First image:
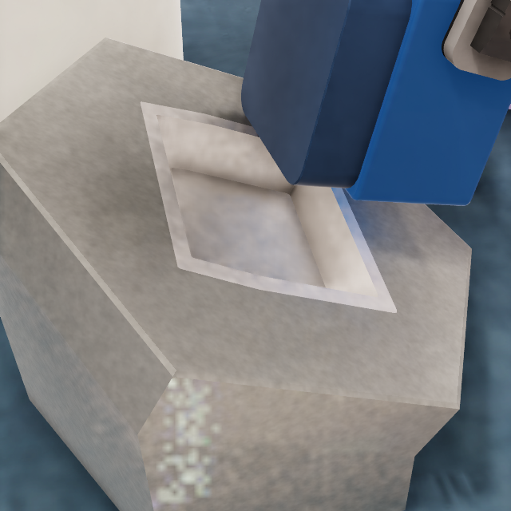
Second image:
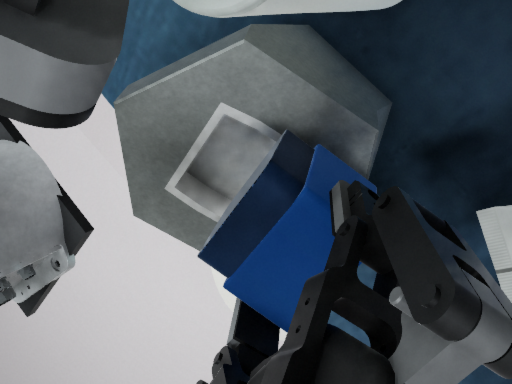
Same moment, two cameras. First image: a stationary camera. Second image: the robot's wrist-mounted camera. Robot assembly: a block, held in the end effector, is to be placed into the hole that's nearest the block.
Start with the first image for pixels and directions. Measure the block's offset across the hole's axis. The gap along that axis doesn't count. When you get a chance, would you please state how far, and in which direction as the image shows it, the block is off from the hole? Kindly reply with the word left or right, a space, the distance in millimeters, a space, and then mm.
right 13.9 mm

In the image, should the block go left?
Yes

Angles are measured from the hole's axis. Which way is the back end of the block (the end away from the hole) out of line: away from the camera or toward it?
Away from the camera

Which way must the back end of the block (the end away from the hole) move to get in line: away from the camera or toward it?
Toward it

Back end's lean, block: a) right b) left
b

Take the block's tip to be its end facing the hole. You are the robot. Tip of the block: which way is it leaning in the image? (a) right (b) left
a

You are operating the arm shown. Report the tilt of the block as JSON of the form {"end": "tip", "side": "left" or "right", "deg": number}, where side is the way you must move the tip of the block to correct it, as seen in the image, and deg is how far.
{"end": "tip", "side": "left", "deg": 14}

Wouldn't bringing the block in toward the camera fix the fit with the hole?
Yes

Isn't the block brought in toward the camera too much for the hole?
No

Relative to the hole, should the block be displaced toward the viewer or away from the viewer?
Toward the viewer
